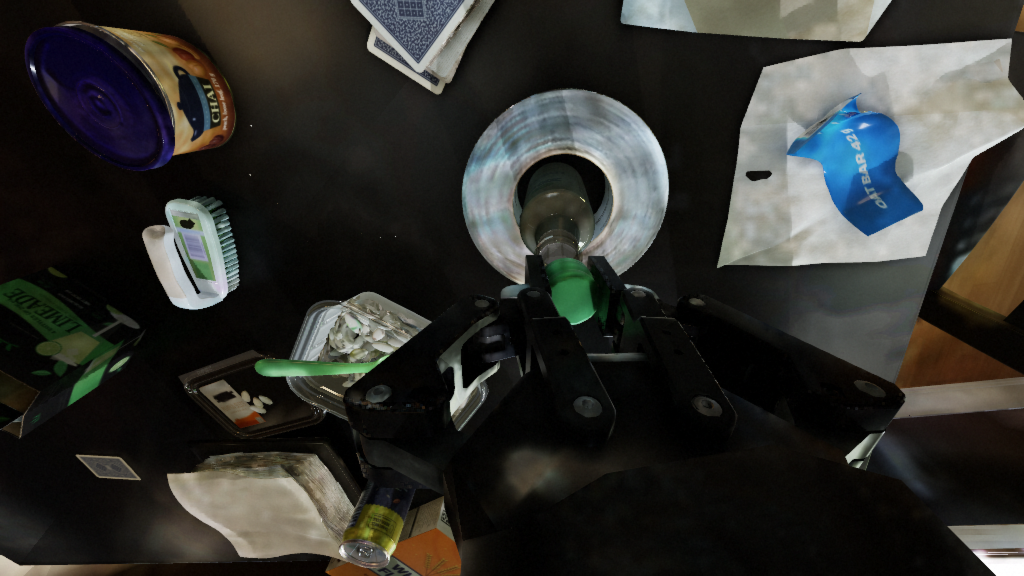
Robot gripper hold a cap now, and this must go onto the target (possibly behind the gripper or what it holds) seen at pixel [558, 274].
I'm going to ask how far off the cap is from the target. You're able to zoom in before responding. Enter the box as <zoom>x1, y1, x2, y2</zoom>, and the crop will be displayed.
<zoom>510, 210, 620, 320</zoom>
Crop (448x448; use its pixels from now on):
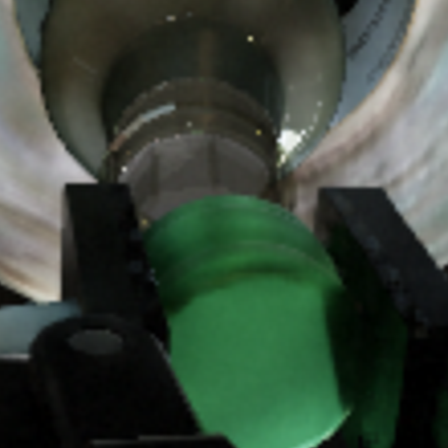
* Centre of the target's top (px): [196, 262]
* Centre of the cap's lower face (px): [221, 294]
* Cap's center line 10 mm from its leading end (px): [236, 335]
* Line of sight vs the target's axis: 27°
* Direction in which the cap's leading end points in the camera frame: [-0.04, -0.46, 0.89]
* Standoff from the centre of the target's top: 5.2 mm
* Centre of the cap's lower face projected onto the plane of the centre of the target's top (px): [219, 273]
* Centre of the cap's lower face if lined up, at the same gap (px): [197, 282]
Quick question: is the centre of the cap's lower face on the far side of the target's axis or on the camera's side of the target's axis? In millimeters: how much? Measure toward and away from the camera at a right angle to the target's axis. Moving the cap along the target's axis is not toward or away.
1.7 mm to the far side
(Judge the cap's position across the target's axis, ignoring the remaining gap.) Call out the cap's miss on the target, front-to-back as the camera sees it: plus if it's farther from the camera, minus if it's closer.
+1.7 mm
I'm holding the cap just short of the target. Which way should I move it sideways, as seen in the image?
Left.
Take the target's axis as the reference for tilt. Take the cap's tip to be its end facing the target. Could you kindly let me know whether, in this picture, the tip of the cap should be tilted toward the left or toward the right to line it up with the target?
The tip should be tilted toward the right.
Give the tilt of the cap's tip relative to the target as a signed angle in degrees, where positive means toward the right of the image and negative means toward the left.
-8°
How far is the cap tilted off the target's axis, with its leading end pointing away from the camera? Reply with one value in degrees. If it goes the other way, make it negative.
1
